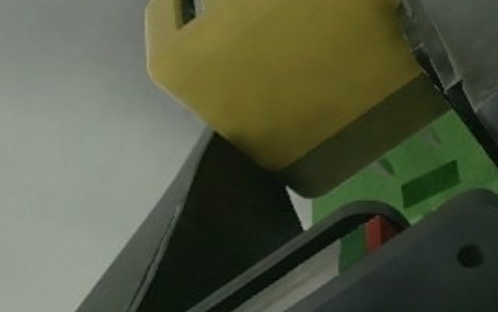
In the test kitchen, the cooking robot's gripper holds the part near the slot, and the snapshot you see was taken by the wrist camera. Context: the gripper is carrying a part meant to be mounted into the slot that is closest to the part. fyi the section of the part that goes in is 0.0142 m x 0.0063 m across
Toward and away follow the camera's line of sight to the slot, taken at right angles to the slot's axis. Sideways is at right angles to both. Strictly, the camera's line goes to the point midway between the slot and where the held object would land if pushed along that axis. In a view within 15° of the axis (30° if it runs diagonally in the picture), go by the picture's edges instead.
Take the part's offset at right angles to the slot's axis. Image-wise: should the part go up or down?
Down
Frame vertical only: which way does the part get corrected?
Toward the bottom
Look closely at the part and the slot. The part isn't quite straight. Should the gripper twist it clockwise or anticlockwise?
clockwise
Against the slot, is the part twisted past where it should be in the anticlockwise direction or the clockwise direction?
anticlockwise
